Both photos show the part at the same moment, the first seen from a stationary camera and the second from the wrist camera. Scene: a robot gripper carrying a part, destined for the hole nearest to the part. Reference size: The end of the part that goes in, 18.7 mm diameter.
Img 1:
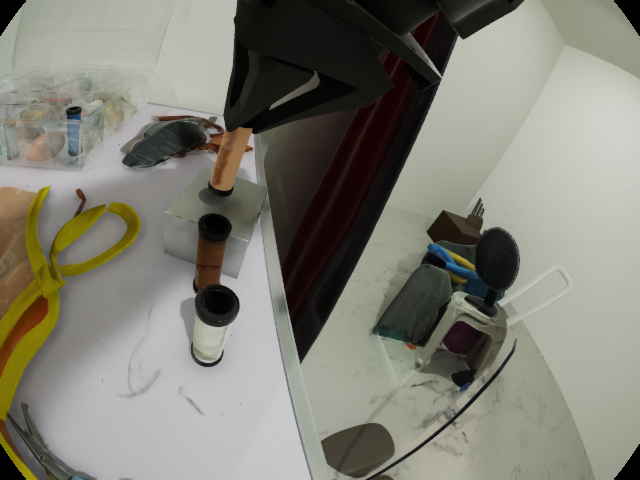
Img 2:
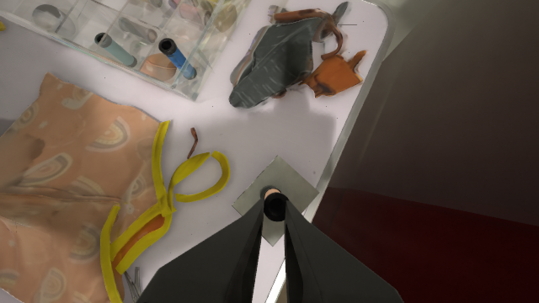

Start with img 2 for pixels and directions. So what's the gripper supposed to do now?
Shift the part 3.6 mm left. Then slide it straight in.
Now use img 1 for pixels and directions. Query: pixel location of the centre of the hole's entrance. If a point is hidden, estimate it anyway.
(214, 196)
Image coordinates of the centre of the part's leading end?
(219, 190)
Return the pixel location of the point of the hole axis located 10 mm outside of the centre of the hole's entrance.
(216, 184)
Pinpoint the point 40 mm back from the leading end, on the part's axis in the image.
(233, 137)
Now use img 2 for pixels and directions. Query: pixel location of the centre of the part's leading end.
(273, 197)
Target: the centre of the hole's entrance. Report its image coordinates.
(269, 196)
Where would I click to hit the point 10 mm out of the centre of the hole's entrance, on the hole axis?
(269, 198)
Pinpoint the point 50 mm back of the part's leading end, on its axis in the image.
(274, 203)
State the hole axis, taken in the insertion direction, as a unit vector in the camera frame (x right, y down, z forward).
[0.03, 0.16, 0.99]
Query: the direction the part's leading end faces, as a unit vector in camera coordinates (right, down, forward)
[0.00, 0.18, 0.98]
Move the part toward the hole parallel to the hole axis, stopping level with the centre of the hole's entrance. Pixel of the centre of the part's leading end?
(273, 196)
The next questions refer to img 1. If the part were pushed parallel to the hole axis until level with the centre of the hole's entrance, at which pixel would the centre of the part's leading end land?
(218, 195)
